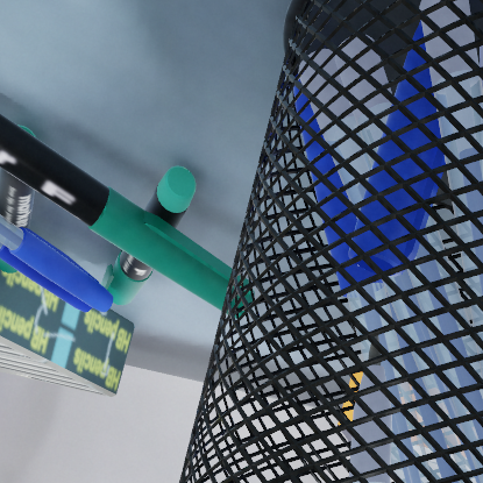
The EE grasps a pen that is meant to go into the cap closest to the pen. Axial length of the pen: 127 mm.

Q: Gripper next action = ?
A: Swing the pen's tail end 14 degrees to the left, pivoting on its leading end. Shift the pen 3 mm to the left and 3 mm further from the camera. Then push it straight in.
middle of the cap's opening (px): [374, 264]
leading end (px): [376, 329]
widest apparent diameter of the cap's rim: 46 px
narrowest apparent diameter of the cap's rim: 16 px
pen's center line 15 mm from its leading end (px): [372, 423]
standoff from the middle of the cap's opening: 11 mm
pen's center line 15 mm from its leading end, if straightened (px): [350, 419]
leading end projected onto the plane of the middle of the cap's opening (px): [395, 264]
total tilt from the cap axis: 14 degrees
